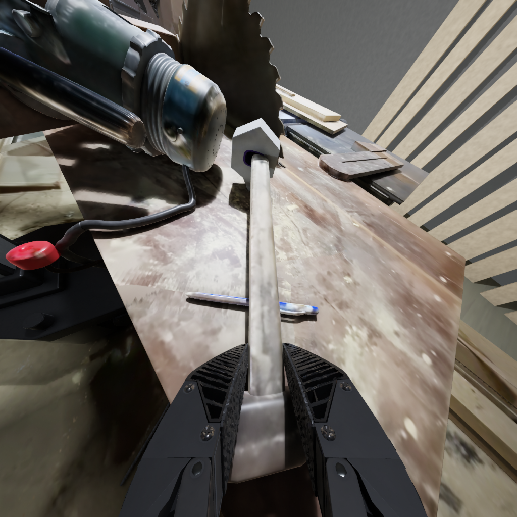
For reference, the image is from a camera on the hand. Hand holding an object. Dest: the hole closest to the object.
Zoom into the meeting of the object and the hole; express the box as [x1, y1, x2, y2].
[200, 130, 300, 230]
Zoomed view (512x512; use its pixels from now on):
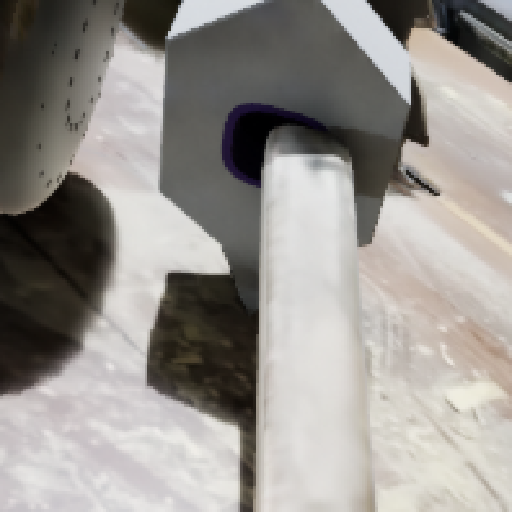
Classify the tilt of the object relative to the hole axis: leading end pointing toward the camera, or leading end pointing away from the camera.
Toward
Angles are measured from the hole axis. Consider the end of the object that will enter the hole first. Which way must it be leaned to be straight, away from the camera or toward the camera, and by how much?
Away from the camera, 7°
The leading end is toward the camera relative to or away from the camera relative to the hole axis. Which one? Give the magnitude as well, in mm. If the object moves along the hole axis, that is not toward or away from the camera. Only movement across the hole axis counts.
Toward, 1.8 mm
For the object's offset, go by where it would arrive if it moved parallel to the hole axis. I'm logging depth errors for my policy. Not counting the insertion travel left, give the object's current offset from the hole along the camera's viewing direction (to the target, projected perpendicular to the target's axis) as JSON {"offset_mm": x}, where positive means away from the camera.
{"offset_mm": -1.8}
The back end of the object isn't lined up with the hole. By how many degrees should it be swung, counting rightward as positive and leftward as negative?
-6°
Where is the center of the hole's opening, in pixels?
(278, 151)
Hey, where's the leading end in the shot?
(306, 155)
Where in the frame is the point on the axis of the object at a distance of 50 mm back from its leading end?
(310, 265)
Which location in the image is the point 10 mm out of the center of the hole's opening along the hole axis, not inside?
(275, 167)
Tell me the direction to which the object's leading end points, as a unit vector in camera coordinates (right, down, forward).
[-0.02, -0.89, 0.45]
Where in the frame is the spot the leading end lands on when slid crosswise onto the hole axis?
(277, 155)
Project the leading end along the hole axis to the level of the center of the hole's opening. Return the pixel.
(306, 151)
